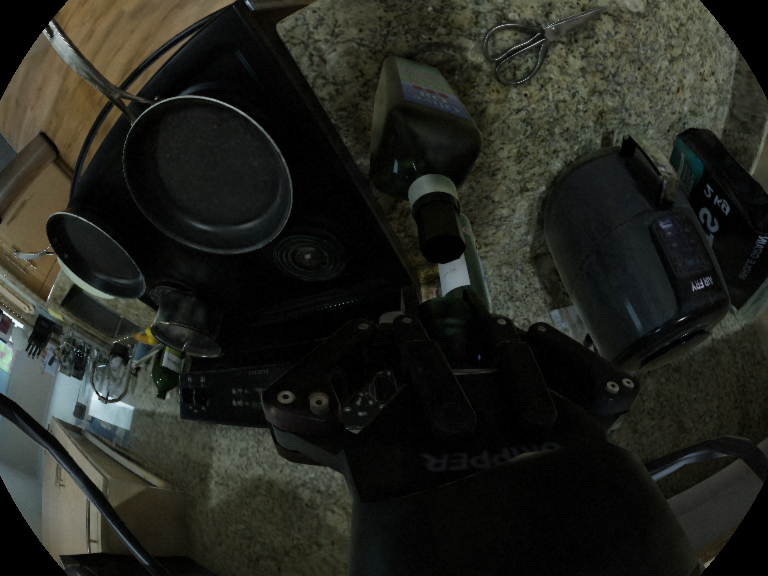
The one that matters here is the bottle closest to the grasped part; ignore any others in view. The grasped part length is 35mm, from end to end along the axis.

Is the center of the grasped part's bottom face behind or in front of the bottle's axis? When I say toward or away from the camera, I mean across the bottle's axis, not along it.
Behind
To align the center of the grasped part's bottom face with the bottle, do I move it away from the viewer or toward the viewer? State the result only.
Toward
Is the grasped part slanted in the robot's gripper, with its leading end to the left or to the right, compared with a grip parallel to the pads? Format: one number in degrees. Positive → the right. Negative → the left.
-0.1
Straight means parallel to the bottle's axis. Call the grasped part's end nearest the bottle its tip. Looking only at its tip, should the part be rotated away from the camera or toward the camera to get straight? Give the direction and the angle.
Toward the camera, 6.5°
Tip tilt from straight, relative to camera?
6.5° away from the camera.
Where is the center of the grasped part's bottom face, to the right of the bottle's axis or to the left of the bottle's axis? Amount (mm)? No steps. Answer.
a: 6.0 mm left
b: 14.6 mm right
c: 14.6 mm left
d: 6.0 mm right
a
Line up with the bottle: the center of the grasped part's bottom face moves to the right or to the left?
Right
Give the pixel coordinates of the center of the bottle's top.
(443, 249)
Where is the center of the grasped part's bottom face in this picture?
(442, 314)
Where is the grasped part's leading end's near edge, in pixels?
(439, 296)
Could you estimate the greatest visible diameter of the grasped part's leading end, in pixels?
57
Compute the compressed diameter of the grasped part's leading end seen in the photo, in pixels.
33
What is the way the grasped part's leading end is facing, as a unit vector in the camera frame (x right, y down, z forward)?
[0.02, -0.76, 0.65]
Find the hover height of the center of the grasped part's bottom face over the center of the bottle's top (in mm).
30.2
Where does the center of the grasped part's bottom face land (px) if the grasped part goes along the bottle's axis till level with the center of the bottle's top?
(436, 269)
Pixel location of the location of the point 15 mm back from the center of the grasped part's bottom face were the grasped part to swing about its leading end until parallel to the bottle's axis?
(445, 340)
